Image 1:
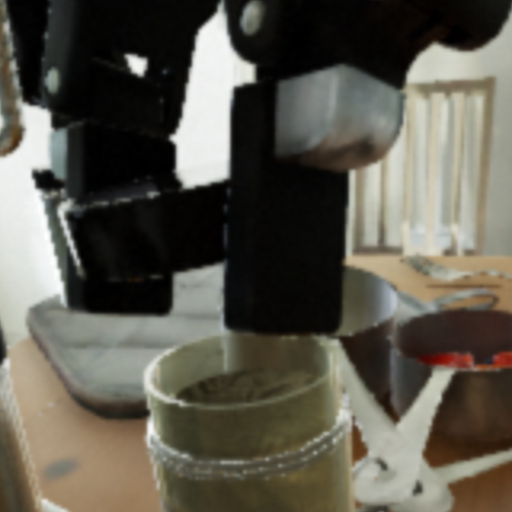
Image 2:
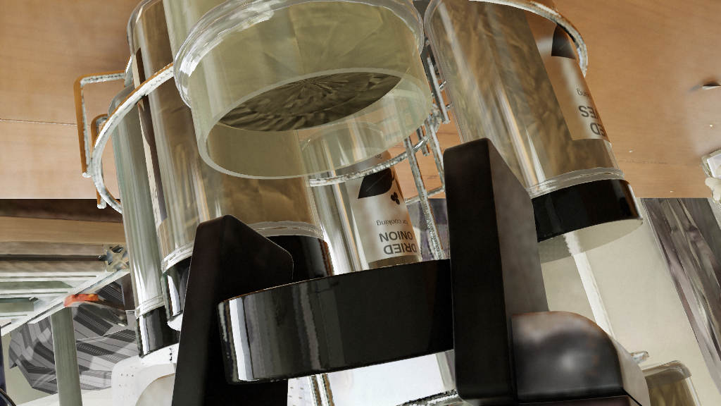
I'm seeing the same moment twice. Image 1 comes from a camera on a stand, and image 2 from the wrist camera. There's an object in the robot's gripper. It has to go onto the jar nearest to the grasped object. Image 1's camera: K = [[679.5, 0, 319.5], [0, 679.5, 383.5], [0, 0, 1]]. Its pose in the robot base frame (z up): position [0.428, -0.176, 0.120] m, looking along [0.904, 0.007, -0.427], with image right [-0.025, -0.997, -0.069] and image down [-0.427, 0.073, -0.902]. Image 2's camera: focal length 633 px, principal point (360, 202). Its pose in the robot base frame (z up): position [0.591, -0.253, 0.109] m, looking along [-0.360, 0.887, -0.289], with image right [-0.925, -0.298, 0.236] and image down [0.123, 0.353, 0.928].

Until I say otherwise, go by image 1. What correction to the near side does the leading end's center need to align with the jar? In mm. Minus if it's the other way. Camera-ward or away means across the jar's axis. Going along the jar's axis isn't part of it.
-1
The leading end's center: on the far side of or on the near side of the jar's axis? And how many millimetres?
1 mm to the near side
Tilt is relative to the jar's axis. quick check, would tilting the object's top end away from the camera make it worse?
yes
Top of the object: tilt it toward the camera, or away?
Toward
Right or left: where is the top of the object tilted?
left
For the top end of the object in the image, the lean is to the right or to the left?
left
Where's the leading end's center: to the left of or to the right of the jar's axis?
Left
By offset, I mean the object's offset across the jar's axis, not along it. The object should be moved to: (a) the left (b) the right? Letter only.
b
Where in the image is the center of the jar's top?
(242, 363)
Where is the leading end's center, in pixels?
(199, 244)
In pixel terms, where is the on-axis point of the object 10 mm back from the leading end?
(185, 190)
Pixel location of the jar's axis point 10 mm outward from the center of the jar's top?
(236, 317)
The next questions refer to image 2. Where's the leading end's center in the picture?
(354, 283)
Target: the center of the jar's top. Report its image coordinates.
(318, 131)
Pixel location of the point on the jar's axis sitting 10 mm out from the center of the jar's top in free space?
(331, 186)
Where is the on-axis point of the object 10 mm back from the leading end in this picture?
(364, 344)
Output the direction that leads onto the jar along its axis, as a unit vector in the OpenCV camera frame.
[-0.24, -0.93, 0.29]
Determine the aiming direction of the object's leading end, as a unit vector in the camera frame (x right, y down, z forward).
[-0.17, -0.97, 0.19]
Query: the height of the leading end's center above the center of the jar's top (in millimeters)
26
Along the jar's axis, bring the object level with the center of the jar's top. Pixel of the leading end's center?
(320, 143)
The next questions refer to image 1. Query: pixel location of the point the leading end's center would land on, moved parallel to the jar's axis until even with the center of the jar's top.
(218, 368)
